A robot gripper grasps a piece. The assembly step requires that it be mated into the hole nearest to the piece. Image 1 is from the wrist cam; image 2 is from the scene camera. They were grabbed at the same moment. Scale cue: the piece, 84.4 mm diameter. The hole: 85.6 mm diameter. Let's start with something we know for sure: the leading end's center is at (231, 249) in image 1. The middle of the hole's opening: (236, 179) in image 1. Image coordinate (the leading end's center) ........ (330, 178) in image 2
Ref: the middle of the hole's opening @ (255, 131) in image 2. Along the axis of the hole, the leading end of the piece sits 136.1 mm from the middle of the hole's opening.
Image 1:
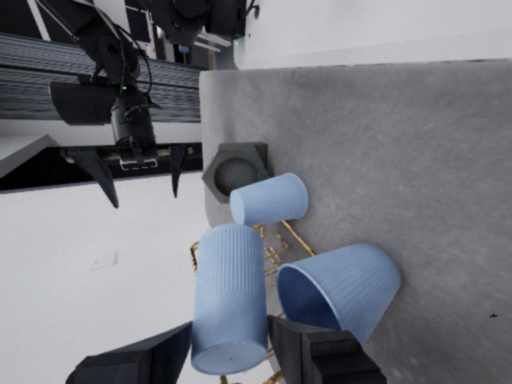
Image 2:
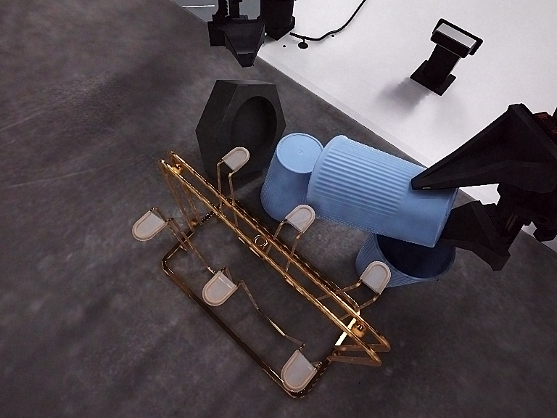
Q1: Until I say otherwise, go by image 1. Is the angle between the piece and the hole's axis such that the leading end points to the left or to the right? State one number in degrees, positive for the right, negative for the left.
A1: 0
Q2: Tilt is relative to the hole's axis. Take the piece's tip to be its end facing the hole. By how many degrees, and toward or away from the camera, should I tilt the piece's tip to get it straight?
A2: 3 degrees, toward the camera.
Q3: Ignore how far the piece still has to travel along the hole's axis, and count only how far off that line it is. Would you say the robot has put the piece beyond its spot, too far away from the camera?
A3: Yes
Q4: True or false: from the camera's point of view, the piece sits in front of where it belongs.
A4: False
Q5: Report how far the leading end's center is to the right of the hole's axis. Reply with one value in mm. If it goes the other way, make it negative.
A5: -8.1
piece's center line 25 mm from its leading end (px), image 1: (231, 265)
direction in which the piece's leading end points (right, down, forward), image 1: [-0.12, -0.46, 0.88]
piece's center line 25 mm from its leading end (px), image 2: (353, 185)
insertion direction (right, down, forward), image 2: [-0.76, -0.37, 0.54]
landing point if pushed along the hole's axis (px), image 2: (235, 143)
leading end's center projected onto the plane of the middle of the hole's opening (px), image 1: (232, 194)
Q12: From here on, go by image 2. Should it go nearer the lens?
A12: No
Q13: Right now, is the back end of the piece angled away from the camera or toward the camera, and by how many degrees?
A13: Away from the camera, 2 degrees
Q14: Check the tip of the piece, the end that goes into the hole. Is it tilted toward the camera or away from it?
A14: Toward the camera
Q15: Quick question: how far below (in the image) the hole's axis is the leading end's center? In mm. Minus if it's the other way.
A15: 22.1
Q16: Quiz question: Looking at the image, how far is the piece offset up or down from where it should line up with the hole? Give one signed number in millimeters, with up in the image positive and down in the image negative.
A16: -22.1 mm
